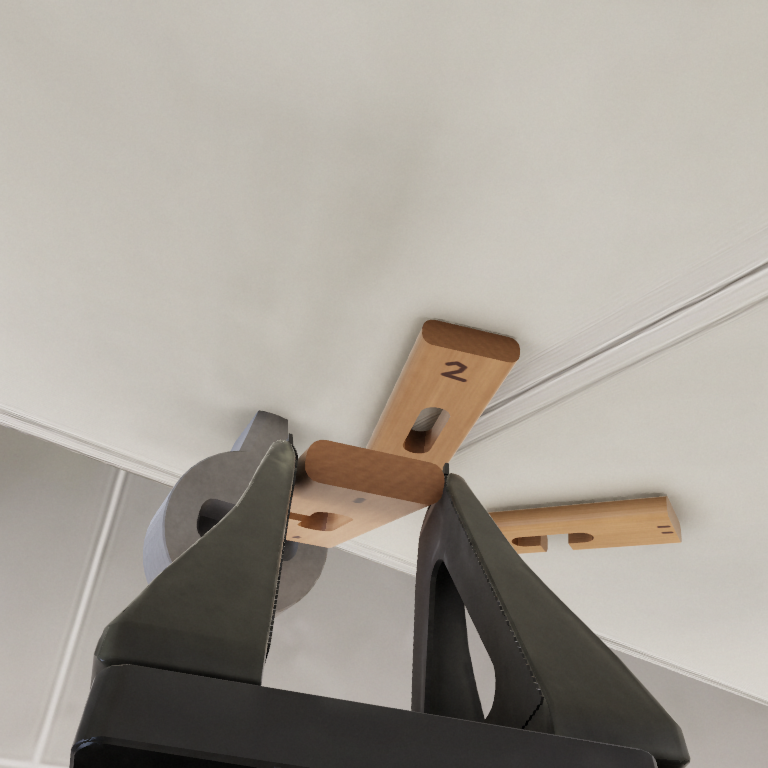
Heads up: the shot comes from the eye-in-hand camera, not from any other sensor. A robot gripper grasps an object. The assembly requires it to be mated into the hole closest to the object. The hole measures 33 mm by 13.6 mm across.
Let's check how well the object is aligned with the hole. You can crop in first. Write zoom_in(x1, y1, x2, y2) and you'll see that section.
zoom_in(190, 330, 560, 700)
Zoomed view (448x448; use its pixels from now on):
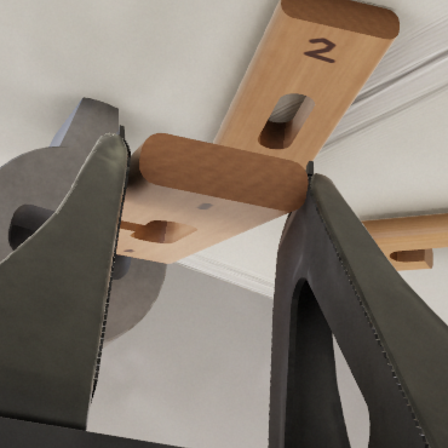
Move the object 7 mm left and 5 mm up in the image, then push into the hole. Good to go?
No. Swing the object's tail end 9 deg right and 13 deg up in the image, pivoting on its leading end. Roll it 3 deg clockwise, as seen from its tail end. Then make that move, and guide it straight in.
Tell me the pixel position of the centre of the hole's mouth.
(71, 241)
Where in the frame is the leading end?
(126, 238)
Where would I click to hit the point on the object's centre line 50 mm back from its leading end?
(170, 209)
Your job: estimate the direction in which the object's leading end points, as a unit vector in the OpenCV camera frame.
[-0.27, 0.27, 0.93]
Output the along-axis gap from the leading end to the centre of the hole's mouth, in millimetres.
21 mm
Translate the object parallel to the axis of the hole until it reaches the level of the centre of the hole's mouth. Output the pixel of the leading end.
(97, 263)
